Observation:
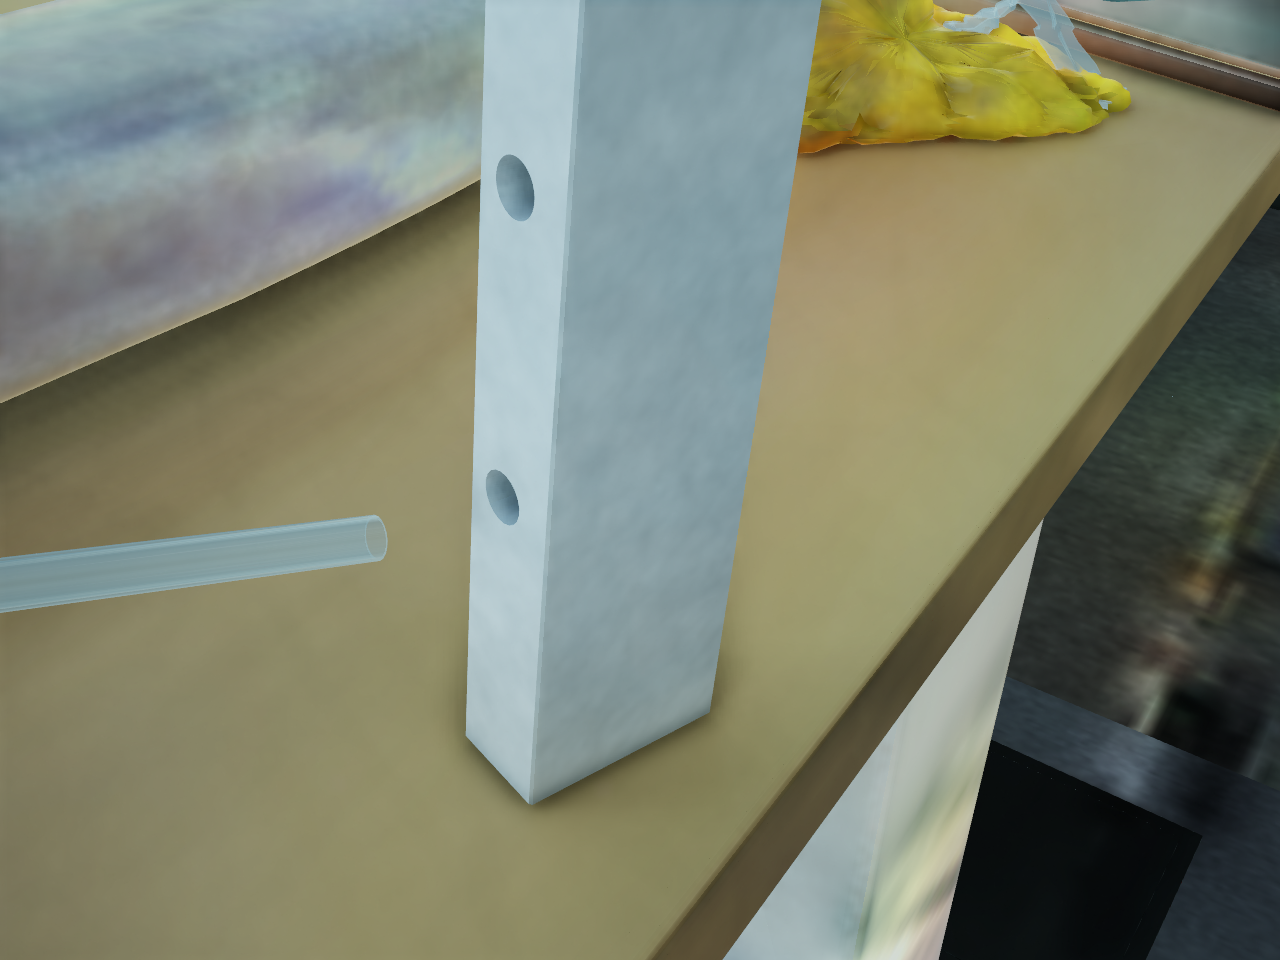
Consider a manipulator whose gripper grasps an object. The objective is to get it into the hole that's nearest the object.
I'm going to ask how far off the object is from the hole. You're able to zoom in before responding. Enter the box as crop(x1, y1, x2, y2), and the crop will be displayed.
crop(60, 310, 600, 850)
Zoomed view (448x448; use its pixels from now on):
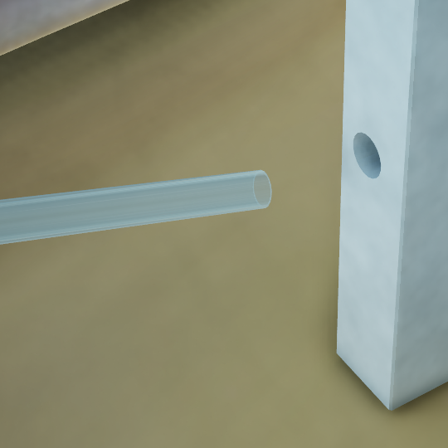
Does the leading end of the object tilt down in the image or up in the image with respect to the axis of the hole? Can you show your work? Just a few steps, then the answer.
Leading end at (262, 189)
30 mm back along its center line: (77, 212)
If it were straight, that would be at (82, 256)
The difference has a component of 42.9 px up in the image
At about 6.91 px/mm, that's 42.9 / 6.91 = 6.2 mm
Its rear end leans asin(6.2 / 30) = 12° that way, so its leading end points down in the image
Answer: down
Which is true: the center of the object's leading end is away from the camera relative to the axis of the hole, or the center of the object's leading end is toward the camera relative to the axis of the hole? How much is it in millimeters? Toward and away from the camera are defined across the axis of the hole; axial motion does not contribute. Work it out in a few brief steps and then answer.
Leading end at (262, 189), hole at (366, 155)
Gap along the axis ≈ 18.8 mm
Pushed straight in, it lands at (360, 152)
Its miss has a component of 5.2 px away from the camera
Scale that way ≈ 2.83 px/mm
Offset = 5.2 / 2.83 = 1.8 mm
Answer: away, 1.8 mm
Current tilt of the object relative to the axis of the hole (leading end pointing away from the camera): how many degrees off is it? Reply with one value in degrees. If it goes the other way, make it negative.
6
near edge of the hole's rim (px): (377, 151)
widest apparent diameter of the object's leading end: 38 px
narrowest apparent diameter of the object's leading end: 19 px
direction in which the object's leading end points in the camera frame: [0.78, -0.09, 0.62]
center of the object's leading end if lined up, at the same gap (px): (268, 192)
